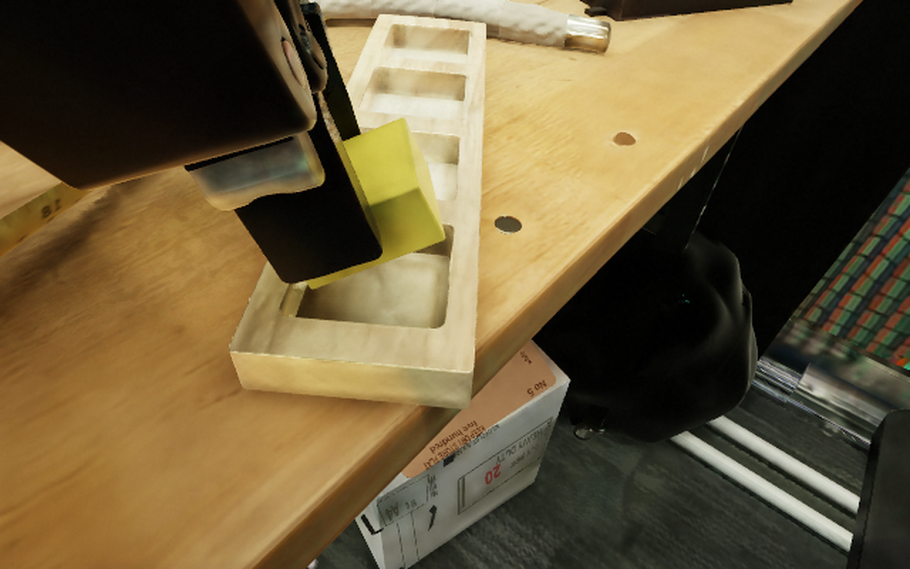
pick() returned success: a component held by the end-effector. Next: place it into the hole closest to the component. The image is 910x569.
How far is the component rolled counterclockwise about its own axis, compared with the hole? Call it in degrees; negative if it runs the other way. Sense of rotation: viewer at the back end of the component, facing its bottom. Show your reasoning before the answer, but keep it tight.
Across its bottom, its midline runs from (312, 249) to (437, 201)
Matched to the hole, that would run from (314, 239) to (438, 212)
So it's rolled about 13° counterclockwise
=> +13

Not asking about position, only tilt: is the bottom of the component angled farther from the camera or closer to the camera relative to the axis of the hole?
Farther

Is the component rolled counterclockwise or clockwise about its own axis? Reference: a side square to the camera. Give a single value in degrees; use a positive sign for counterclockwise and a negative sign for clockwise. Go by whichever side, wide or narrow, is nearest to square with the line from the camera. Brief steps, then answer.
Across its bottom, its midline runs from (312, 249) to (437, 201)
Square to the camera, that would run from (314, 260) to (432, 192)
So it's rolled about 15° clockwise
=> -15

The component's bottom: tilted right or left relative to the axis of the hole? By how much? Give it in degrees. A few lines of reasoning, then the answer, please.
Bottom at (374, 226)
10 mm back along its center line: (355, 194)
If it were straight, that would be at (372, 190)
The difference has a component of 17.4 px left
At about 4.53 px/mm, that's 17.4 / 4.53 = 3.8 mm
Its back end leans asin(3.8 / 10) = 22° that way, so its bottom points right
=> 22 deg right
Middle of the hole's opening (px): (374, 265)
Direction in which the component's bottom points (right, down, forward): [0.31, 0.63, 0.71]
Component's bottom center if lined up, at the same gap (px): (373, 224)
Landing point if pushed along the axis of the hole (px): (375, 267)
